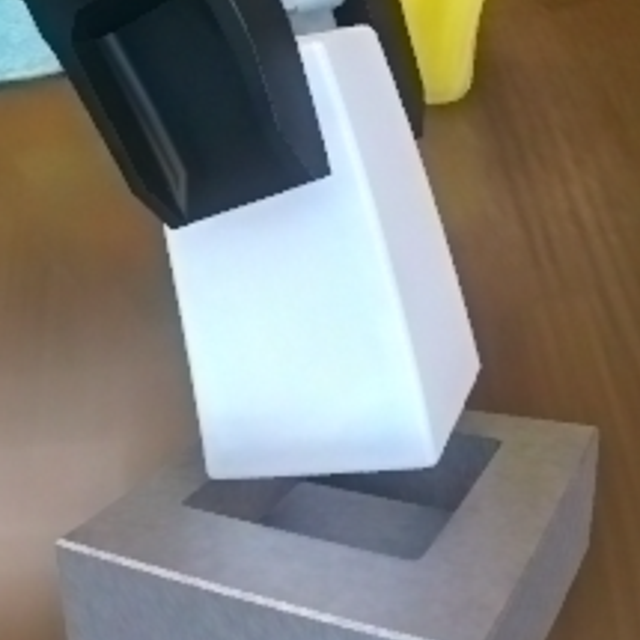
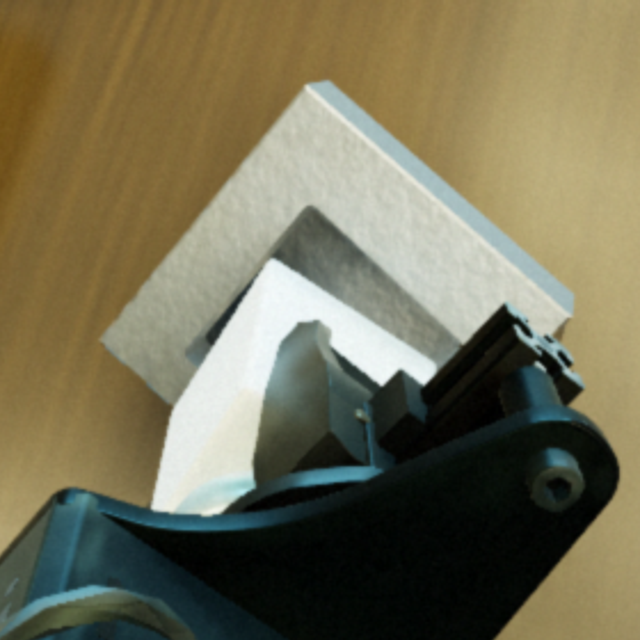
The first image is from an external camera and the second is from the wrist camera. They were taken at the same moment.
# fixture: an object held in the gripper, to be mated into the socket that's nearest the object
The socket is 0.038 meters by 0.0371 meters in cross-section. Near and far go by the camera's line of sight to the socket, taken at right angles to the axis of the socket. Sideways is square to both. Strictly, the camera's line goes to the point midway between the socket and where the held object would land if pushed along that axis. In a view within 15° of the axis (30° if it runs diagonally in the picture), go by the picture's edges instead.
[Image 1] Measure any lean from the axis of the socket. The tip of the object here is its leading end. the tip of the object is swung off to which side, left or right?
right

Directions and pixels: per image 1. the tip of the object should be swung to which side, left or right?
left

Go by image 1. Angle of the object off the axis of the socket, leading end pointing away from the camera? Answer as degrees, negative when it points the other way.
-3

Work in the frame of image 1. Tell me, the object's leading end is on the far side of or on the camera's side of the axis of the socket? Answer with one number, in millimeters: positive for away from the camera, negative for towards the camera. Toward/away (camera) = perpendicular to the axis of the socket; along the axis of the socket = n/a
6.5

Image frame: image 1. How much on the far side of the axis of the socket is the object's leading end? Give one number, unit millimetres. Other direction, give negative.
6.5

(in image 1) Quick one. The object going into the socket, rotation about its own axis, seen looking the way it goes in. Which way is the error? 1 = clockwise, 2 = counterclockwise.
2

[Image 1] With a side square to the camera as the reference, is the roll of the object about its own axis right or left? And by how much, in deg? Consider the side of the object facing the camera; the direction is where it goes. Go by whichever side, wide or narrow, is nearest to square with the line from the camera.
22 degrees left
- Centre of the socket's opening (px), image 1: [349, 472]
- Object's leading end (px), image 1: [353, 424]
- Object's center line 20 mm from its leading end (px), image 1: [323, 296]
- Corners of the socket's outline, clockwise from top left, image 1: [174, 507], [297, 408], [506, 437], [419, 562]
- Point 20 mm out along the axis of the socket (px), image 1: [345, 341]
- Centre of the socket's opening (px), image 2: [320, 350]
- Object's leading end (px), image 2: [302, 389]
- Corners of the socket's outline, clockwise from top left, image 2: [308, 202], [469, 343], [330, 492], [178, 356]
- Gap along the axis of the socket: 4.6 mm
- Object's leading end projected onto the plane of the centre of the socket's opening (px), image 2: [307, 383]
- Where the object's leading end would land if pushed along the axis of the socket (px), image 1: [353, 453]

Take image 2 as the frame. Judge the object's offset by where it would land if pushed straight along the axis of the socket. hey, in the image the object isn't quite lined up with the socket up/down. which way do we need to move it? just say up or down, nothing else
up

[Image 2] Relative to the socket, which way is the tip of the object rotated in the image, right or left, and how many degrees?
Left, 9 degrees
